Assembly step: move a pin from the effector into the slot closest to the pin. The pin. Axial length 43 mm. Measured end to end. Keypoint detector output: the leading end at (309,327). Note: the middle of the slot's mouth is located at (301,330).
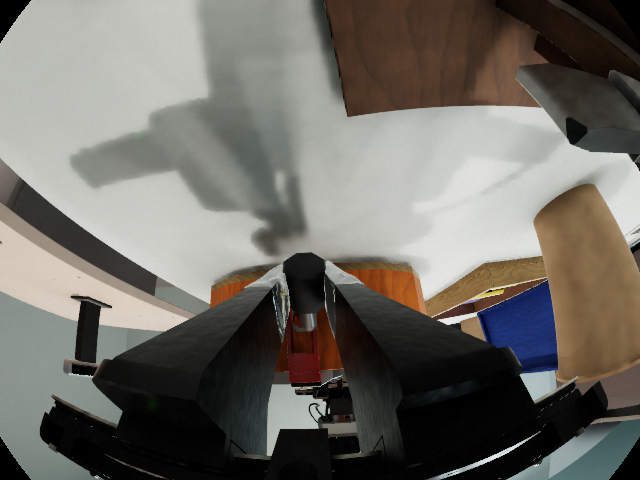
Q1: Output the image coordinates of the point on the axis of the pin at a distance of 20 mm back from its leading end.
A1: (307,302)
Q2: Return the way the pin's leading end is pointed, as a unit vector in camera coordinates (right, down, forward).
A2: [0.02, 0.81, 0.59]
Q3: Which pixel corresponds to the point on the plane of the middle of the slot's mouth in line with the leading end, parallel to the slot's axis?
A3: (310,328)
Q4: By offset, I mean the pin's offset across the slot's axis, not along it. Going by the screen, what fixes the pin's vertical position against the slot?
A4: Bring it lower
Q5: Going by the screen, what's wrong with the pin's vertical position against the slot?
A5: It's high
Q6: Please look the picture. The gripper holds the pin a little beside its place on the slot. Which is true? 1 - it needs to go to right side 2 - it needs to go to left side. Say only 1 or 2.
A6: 2
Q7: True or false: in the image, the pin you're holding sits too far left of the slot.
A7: False
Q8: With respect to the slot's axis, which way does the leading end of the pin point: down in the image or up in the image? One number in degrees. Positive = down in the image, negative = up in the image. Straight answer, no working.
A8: 28
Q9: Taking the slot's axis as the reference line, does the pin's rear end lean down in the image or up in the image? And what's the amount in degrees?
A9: 28 degrees up
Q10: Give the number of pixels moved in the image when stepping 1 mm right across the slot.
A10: 1.9
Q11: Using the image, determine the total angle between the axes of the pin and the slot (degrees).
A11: 28
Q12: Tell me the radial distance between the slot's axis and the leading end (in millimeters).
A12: 5
